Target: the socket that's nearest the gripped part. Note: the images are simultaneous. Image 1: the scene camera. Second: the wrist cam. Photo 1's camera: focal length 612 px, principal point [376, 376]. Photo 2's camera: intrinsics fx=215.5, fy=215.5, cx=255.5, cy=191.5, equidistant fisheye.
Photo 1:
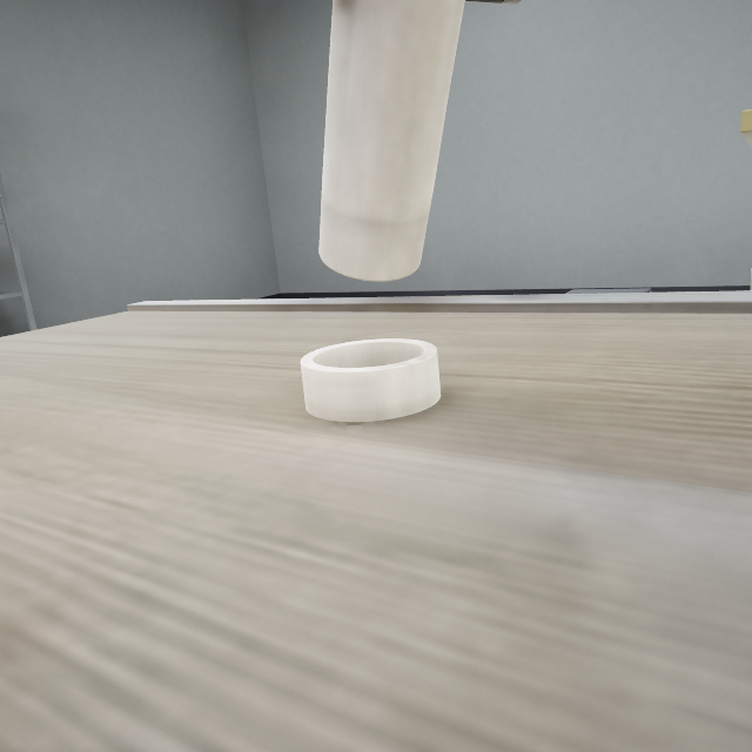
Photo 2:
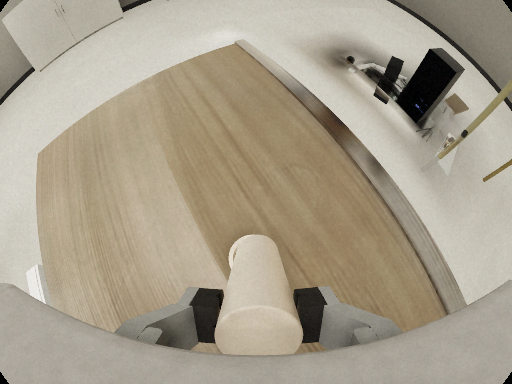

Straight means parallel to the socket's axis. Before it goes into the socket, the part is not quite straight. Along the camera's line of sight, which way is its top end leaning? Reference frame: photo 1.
Toward the camera
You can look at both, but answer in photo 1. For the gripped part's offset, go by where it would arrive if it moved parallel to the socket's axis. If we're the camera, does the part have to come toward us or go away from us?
toward us
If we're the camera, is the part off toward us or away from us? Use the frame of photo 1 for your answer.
away from us
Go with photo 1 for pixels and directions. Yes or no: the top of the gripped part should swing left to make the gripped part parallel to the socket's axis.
yes
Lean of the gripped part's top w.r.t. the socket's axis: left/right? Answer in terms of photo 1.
right
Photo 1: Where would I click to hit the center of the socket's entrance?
[368, 354]
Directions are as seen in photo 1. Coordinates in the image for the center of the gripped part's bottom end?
[369, 257]
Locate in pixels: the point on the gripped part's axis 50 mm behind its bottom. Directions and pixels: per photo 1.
[391, 65]
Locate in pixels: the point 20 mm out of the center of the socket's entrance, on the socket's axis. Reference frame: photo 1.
[361, 285]
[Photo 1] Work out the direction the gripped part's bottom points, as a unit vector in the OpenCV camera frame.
[-0.11, 0.79, 0.60]
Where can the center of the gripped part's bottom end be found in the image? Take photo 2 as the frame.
[257, 254]
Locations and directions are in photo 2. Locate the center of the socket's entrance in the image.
[252, 258]
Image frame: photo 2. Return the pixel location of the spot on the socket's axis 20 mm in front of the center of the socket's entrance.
[252, 256]
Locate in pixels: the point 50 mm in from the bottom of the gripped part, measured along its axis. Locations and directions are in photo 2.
[257, 288]
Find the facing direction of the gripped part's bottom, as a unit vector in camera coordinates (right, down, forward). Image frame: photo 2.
[0.01, -0.06, 1.00]
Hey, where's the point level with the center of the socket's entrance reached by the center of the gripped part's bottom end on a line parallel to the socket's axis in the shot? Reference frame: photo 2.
[257, 257]
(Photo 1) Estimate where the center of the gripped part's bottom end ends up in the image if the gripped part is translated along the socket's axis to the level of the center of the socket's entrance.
[378, 351]
